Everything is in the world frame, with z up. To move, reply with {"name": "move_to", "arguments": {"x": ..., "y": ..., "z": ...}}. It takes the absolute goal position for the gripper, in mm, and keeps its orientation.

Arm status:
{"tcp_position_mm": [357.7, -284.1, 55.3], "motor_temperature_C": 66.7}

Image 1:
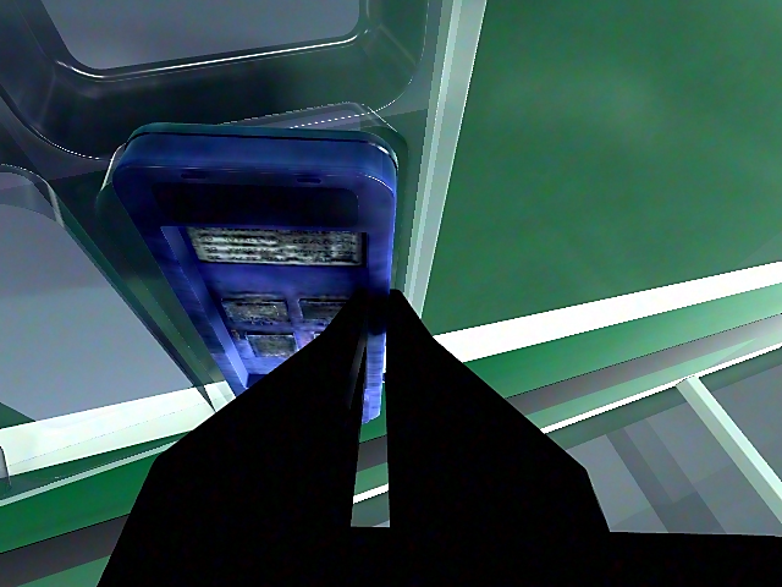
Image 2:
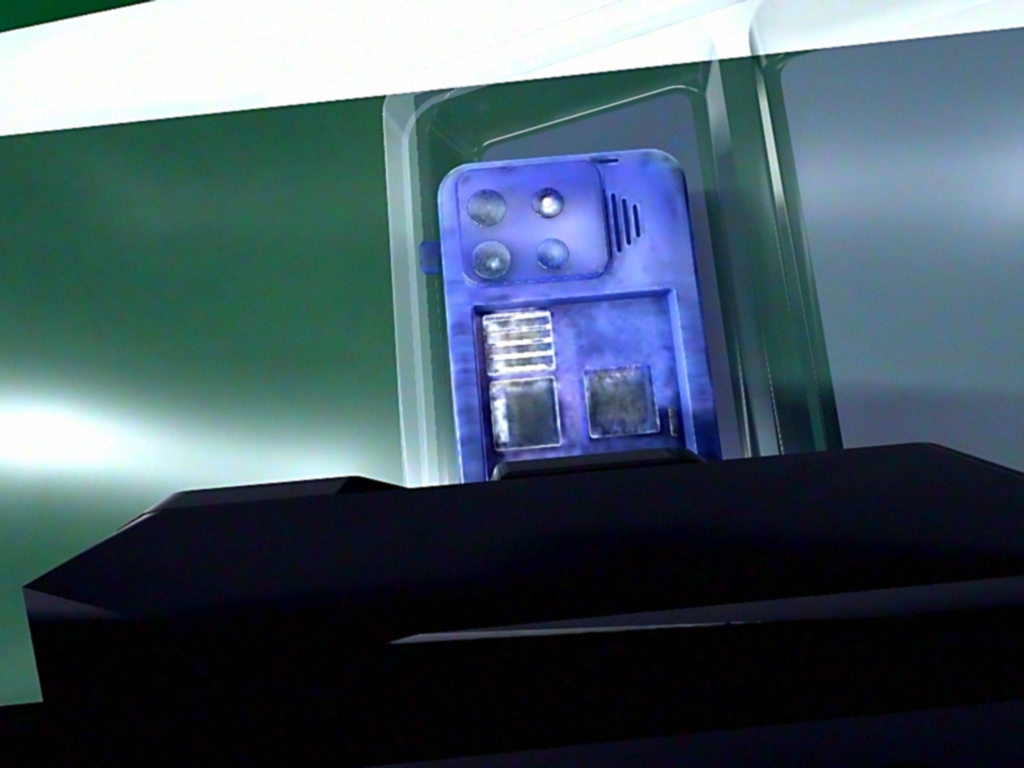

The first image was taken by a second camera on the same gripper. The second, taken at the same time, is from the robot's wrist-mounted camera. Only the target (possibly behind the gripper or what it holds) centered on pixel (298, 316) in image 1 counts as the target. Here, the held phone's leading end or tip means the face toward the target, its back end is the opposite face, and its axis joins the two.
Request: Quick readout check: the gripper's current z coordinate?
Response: 55.3 mm
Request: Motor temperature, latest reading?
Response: 66.7 C
